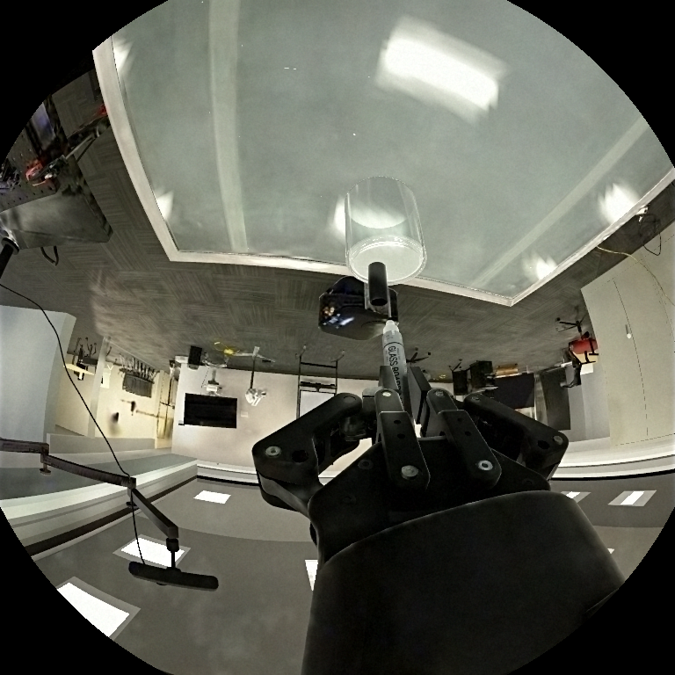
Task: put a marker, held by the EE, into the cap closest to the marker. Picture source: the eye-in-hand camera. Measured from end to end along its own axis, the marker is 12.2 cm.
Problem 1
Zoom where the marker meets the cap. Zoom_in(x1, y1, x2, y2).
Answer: zoom_in(340, 260, 440, 360)
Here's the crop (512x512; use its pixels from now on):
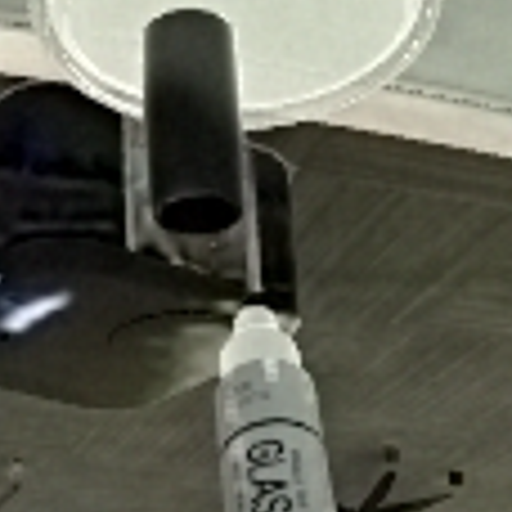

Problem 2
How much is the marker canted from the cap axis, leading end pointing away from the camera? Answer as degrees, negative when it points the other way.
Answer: 25.4

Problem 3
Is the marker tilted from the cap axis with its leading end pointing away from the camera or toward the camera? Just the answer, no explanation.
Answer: away

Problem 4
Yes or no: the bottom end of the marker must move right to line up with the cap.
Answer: no

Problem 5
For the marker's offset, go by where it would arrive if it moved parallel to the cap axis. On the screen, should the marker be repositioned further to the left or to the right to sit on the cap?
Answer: It should be repositioned further to the left.

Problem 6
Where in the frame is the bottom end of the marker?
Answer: [250, 295]

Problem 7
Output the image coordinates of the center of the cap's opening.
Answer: [198, 215]

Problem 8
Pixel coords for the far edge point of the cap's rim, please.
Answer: [199, 233]

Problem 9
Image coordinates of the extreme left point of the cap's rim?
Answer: [158, 217]

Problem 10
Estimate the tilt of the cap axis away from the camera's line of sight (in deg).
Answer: 61.7°

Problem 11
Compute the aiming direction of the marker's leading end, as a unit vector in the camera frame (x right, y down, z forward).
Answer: [0.06, -0.69, 0.72]

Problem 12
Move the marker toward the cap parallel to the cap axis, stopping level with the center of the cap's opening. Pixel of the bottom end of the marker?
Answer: [246, 222]
